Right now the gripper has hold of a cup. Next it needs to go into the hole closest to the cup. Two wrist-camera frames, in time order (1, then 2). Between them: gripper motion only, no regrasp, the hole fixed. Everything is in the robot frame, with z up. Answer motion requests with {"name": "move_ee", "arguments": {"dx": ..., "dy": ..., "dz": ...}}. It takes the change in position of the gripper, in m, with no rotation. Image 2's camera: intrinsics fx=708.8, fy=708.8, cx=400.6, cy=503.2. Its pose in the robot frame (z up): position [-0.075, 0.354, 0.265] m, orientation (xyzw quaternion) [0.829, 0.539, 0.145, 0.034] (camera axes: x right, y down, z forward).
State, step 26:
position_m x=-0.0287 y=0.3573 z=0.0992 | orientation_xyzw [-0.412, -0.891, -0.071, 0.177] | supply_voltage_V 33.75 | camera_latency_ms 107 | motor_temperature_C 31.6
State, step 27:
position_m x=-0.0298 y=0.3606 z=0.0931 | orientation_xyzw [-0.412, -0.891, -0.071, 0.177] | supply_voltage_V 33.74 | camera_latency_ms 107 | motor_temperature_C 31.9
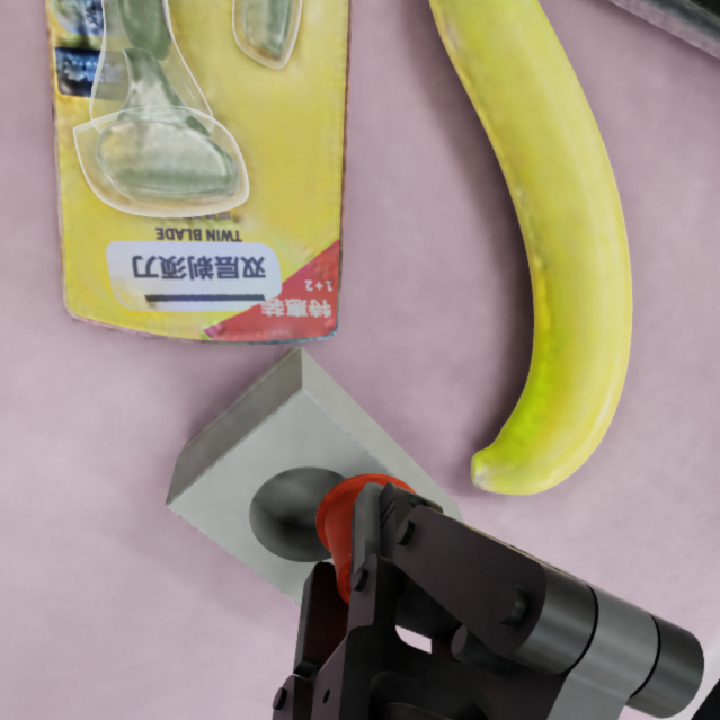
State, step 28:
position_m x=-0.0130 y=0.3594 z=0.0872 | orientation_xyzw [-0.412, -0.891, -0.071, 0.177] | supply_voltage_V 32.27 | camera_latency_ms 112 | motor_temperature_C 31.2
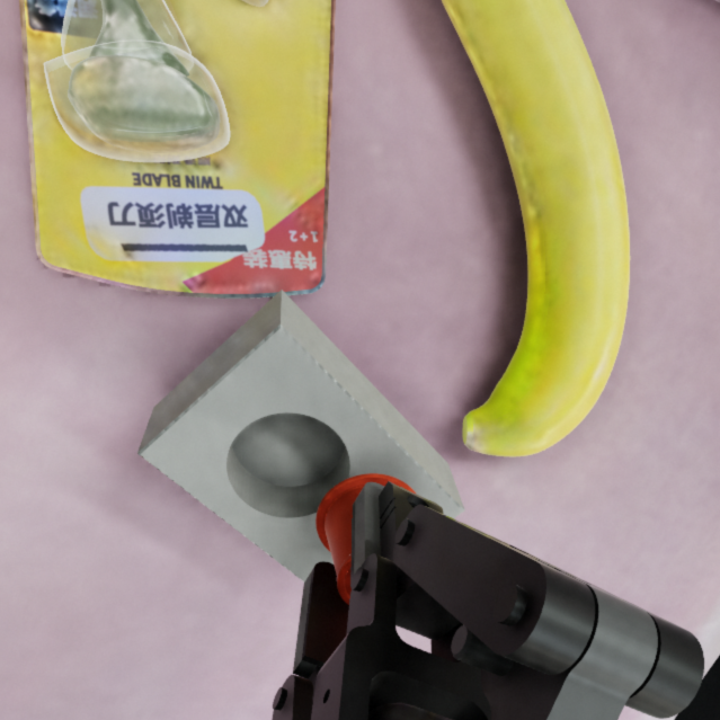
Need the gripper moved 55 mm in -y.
{"name": "move_ee", "arguments": {"dx": 0.0000, "dy": -0.0550, "dz": 0.0000}}
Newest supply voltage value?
32.27 V
